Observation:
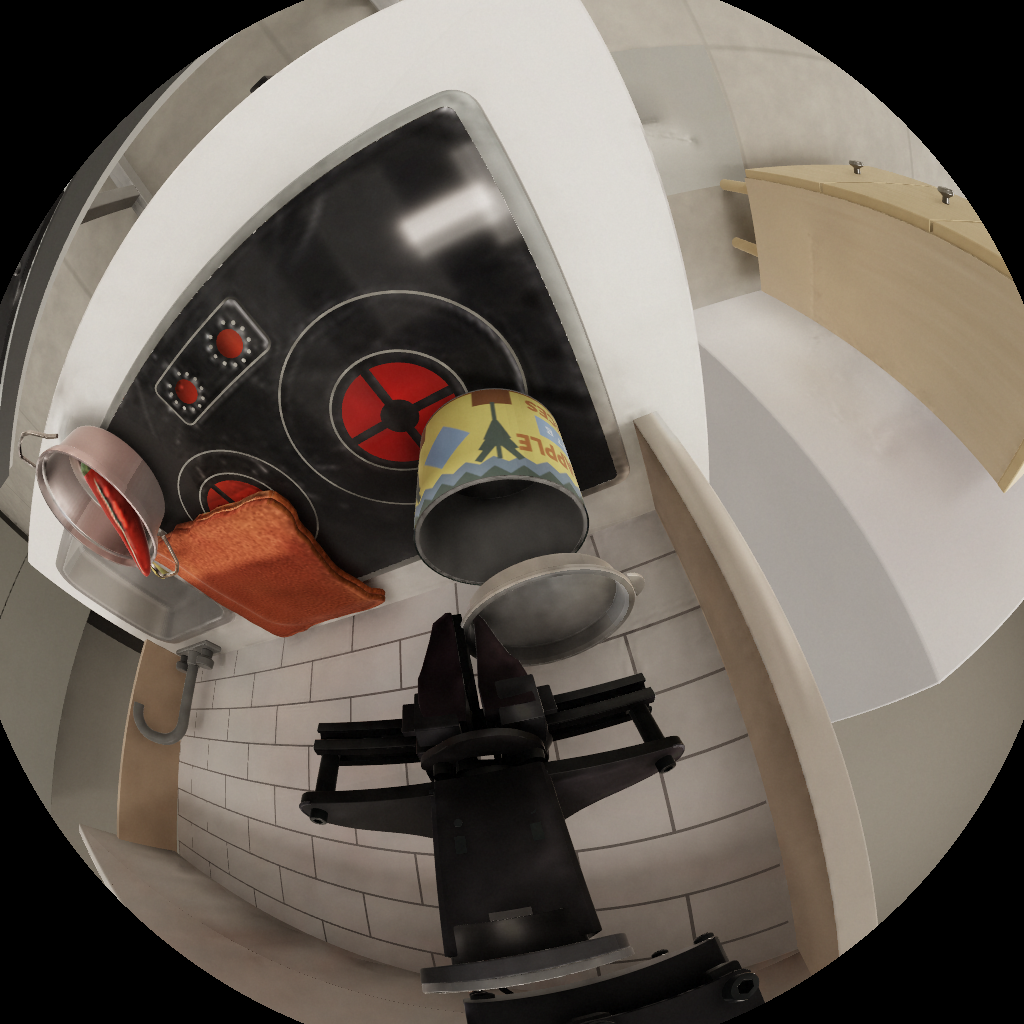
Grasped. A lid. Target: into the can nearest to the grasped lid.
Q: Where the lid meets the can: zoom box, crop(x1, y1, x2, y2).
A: crop(440, 350, 840, 750)
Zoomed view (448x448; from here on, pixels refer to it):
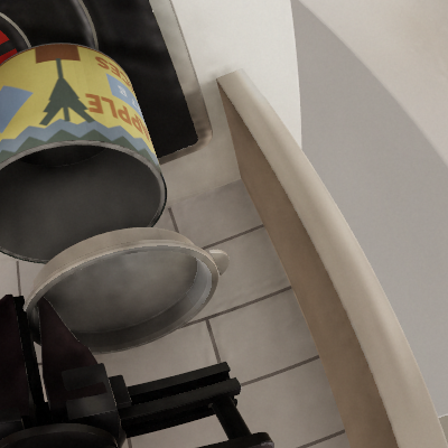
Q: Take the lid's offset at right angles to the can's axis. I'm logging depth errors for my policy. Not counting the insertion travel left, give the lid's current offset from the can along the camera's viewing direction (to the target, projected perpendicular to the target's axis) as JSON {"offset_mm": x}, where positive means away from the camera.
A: {"offset_mm": 19.9}
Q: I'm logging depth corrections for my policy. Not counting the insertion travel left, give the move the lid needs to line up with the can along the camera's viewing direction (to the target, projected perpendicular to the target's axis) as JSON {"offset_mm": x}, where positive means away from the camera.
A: {"offset_mm": -19.9}
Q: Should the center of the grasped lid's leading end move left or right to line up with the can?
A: left
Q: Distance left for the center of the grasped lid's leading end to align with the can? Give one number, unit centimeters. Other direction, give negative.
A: 1.10
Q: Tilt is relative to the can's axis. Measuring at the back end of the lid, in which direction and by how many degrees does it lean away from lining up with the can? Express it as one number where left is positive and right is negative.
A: -5°
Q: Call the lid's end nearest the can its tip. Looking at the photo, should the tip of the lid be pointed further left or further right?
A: It should be pointed further right.
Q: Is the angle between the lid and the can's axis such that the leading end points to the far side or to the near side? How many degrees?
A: far side, 6°
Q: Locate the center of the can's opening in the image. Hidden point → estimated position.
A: (70, 212)
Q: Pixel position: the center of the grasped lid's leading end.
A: (116, 285)
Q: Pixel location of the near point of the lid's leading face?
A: (110, 230)
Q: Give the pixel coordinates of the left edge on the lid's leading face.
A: (31, 304)
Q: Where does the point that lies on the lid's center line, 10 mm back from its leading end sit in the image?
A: (124, 310)
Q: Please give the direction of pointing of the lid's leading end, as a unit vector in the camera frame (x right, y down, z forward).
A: [-0.19, -0.66, 0.73]
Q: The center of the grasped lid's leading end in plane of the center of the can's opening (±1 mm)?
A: no
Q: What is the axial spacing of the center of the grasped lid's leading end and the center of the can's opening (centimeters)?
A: 1.81 cm
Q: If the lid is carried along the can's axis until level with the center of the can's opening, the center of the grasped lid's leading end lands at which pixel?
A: (108, 240)
